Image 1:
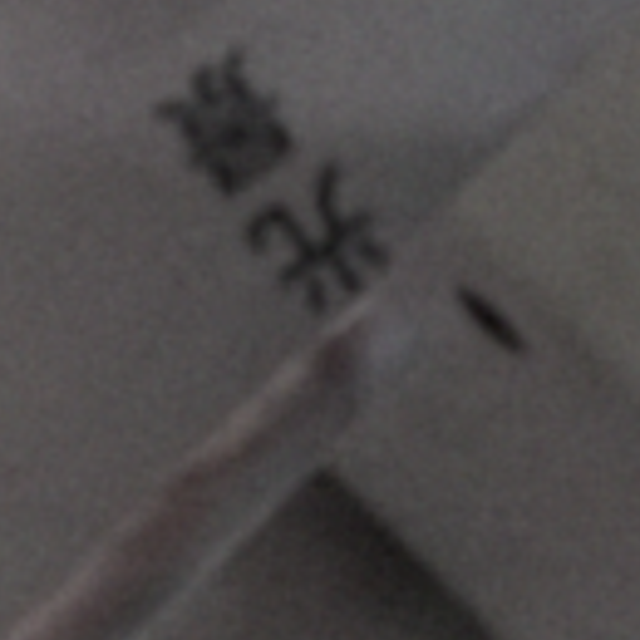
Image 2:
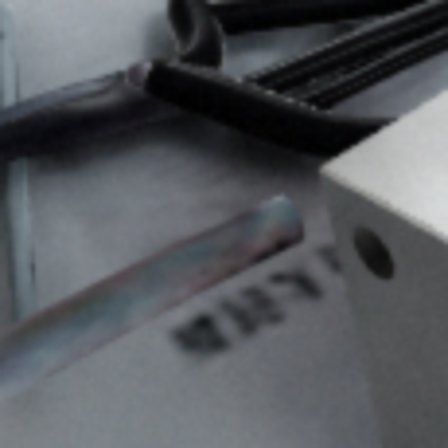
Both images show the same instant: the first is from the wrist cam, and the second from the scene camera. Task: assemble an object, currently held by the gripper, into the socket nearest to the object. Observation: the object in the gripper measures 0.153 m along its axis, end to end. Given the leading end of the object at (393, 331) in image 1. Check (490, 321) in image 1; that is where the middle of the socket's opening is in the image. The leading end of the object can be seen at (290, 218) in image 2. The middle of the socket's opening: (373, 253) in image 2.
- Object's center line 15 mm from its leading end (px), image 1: (205, 516)
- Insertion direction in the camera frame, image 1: [0.72, -0.69, 0.06]
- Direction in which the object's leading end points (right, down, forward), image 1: [0.72, -0.67, 0.16]
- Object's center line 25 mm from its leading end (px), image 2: (41, 346)
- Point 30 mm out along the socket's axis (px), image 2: (102, 434)
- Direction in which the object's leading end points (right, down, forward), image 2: [0.76, -0.45, 0.48]
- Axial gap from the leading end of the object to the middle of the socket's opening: 5.7 mm
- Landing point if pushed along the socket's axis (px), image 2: (339, 188)
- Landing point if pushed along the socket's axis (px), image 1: (466, 260)
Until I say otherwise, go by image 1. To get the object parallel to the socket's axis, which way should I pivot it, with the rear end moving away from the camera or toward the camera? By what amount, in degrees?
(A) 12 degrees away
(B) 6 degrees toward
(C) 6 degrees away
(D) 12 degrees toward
C
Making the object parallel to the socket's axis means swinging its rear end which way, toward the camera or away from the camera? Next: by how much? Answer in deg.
Away, 6 degrees
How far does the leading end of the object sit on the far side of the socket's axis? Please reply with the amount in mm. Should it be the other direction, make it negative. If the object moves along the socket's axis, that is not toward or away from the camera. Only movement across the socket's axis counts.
-5.9
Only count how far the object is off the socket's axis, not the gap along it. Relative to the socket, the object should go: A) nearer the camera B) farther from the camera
B
